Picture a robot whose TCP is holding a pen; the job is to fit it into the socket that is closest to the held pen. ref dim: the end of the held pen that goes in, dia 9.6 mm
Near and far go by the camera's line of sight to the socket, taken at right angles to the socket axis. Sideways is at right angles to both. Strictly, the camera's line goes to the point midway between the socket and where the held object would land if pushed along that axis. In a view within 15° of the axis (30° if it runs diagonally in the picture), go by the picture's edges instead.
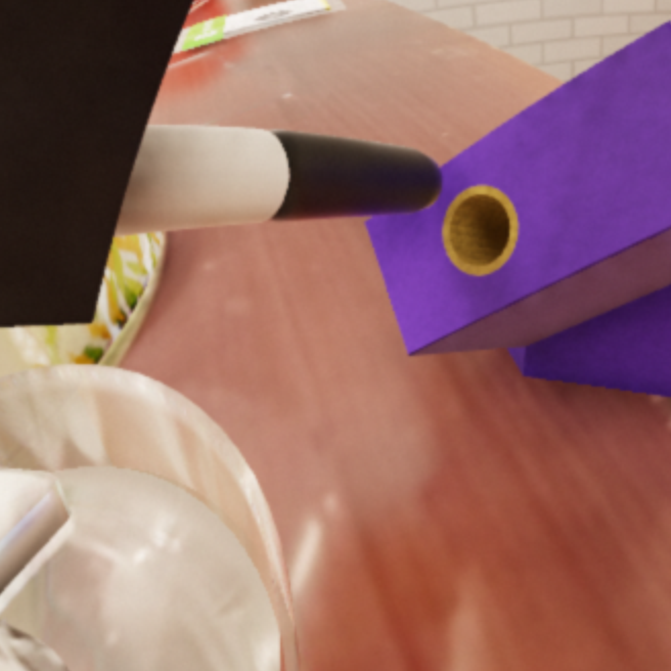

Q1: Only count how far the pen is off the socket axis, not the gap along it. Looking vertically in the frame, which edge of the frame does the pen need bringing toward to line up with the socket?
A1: The bottom edge
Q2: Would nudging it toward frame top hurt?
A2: Yes
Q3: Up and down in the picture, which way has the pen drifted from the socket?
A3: Up
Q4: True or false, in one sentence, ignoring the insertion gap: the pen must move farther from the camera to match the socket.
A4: False, it must not move farther from the camera.
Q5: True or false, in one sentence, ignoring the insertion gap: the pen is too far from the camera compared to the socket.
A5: True, it is too far from the camera.
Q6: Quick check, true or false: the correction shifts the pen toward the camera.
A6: True
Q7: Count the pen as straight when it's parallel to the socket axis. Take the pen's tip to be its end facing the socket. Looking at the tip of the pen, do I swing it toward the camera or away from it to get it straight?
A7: Toward
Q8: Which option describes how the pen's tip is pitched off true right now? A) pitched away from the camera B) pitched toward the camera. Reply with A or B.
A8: A
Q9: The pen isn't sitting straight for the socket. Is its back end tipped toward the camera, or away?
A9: Toward
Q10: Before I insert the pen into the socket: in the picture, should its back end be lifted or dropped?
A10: Lifted
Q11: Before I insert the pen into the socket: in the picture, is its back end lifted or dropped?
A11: Dropped
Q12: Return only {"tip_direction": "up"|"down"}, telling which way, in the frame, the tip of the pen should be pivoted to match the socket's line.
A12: {"tip_direction": "down"}
